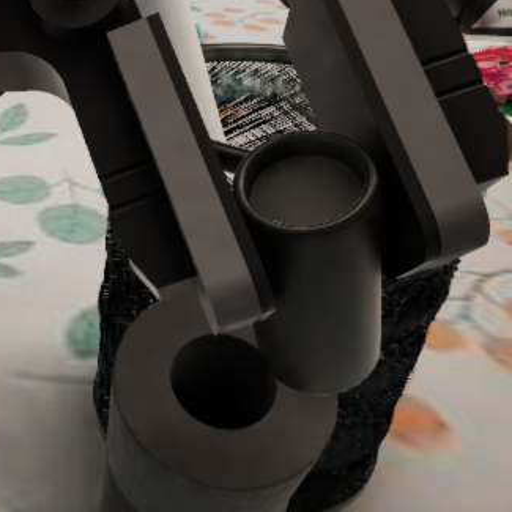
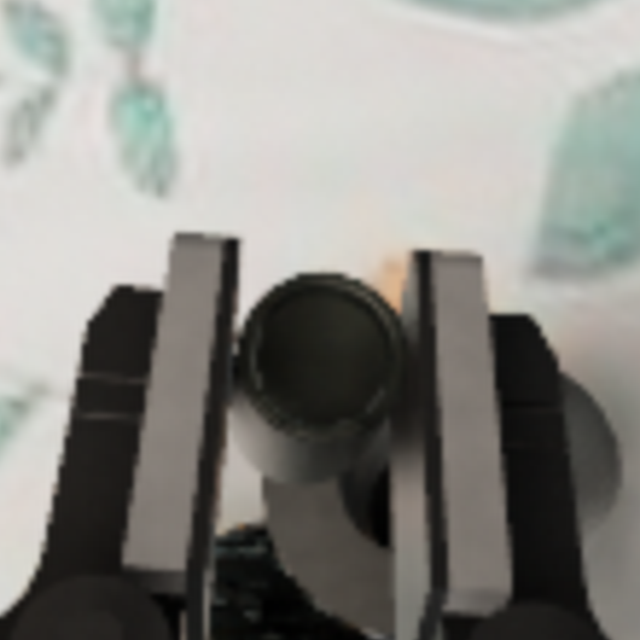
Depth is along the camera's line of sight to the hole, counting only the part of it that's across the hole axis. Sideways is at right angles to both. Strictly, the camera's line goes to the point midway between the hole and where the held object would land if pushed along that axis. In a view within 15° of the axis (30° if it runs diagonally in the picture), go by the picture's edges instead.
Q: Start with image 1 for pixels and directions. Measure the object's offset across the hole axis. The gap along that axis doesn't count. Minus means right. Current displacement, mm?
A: -11 mm
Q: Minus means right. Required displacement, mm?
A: 11 mm
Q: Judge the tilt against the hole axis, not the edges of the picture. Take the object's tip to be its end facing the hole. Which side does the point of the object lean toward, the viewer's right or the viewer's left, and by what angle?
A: The viewer's right, 14°
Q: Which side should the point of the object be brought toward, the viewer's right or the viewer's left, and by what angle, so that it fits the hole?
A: The viewer's left, 14°
